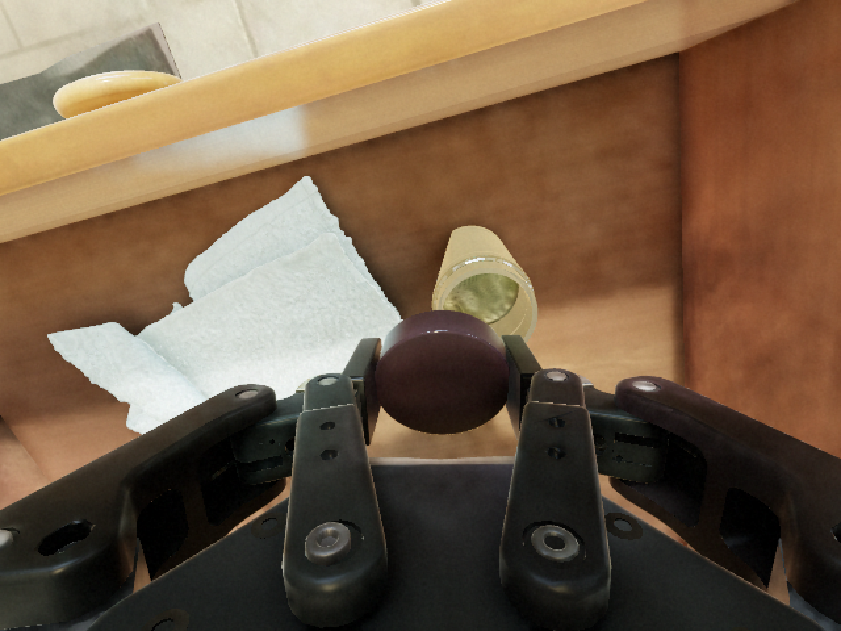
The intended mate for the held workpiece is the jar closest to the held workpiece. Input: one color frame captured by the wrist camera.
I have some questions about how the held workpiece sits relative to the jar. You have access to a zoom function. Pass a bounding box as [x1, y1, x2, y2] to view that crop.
[270, 140, 620, 490]
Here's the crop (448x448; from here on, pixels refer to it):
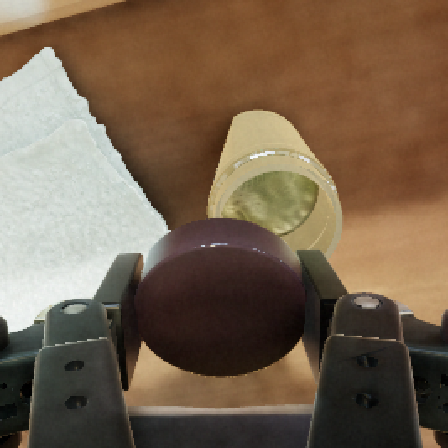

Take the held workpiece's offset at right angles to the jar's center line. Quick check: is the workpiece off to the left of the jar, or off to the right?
It's off to the left.

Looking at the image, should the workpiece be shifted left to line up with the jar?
No

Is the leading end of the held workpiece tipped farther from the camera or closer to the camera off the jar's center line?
Closer

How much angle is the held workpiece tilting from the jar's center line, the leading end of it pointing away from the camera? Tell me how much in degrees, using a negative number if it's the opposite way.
-11

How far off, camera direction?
7 mm too far from the camera.

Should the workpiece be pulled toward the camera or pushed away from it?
pulled
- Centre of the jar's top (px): (277, 226)
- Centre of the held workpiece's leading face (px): (220, 287)
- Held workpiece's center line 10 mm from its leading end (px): (220, 312)
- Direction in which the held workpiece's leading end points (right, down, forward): [0.03, -0.53, 0.85]
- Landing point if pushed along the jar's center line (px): (220, 255)
